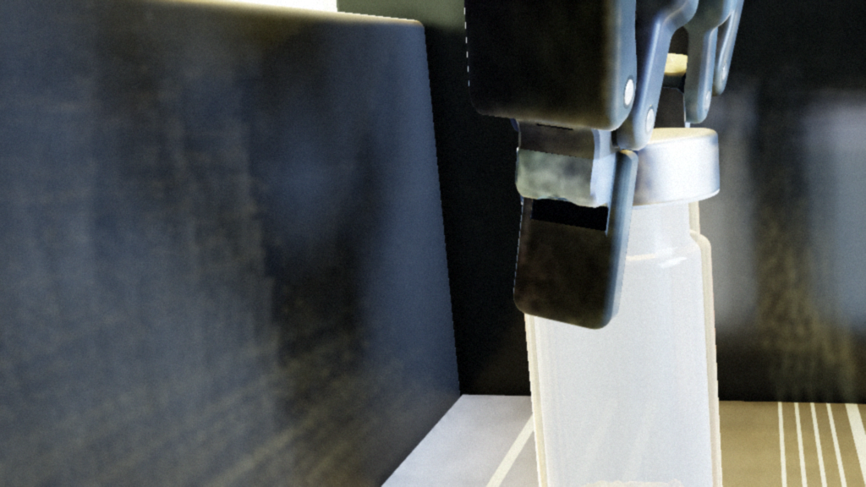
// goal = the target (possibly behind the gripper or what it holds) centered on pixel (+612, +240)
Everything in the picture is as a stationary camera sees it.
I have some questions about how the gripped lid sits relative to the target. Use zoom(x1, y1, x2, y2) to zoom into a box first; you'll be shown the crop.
zoom(440, 10, 800, 370)
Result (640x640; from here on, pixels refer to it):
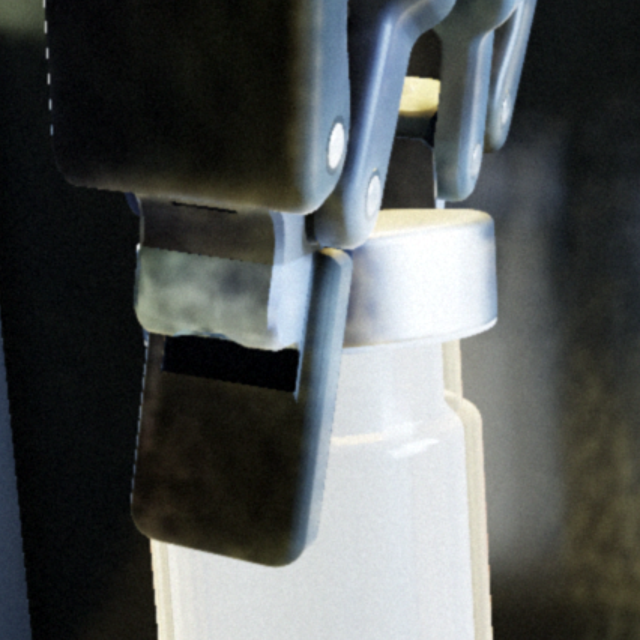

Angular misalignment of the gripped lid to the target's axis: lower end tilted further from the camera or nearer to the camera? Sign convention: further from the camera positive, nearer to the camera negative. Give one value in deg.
0

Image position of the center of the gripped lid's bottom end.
[316, 331]

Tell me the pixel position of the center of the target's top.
[306, 408]

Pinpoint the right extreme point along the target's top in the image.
[474, 397]

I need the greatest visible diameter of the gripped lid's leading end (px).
353 px

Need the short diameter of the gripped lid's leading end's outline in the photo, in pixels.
47 px

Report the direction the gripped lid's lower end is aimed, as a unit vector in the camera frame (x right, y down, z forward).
[0.09, 0.98, 0.17]

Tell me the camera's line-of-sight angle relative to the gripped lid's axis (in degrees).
82°

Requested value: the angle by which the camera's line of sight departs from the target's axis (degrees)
80°

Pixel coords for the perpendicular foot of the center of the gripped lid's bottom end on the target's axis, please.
[301, 331]

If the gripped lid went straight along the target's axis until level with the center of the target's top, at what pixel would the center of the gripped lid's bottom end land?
[321, 409]
